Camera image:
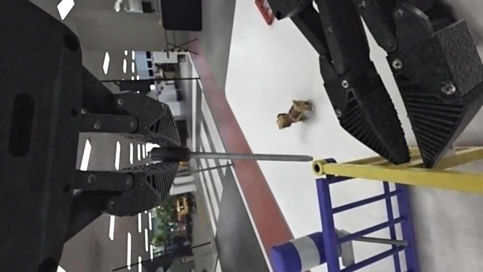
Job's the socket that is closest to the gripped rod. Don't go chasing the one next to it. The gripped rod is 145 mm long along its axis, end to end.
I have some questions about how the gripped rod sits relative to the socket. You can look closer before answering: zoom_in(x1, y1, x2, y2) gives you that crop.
zoom_in(260, 110, 360, 210)
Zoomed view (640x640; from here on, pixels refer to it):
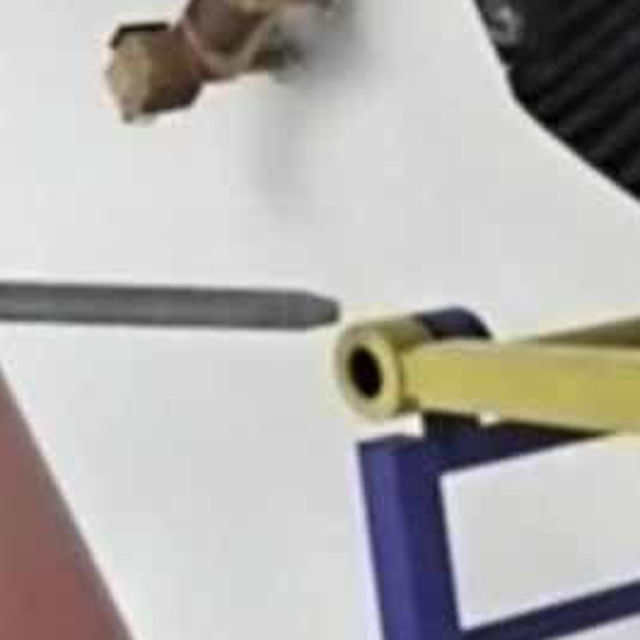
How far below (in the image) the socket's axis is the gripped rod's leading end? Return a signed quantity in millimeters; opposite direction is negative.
-8.9
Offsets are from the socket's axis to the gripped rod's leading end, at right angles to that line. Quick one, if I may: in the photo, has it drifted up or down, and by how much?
Up, 8.9 mm
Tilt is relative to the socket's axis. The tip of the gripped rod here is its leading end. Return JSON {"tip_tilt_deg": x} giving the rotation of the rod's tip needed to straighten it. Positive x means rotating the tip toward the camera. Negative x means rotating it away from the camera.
{"tip_tilt_deg": -20}
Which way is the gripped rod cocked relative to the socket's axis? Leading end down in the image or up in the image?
Down
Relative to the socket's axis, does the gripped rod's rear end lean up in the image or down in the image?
Up
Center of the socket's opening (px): (364, 372)
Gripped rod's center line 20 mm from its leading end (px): (192, 307)
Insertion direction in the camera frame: [0.93, -0.11, 0.34]
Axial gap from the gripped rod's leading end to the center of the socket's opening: 3.2 mm
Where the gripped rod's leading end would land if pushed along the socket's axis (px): (356, 308)
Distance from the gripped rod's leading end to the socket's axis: 9.0 mm
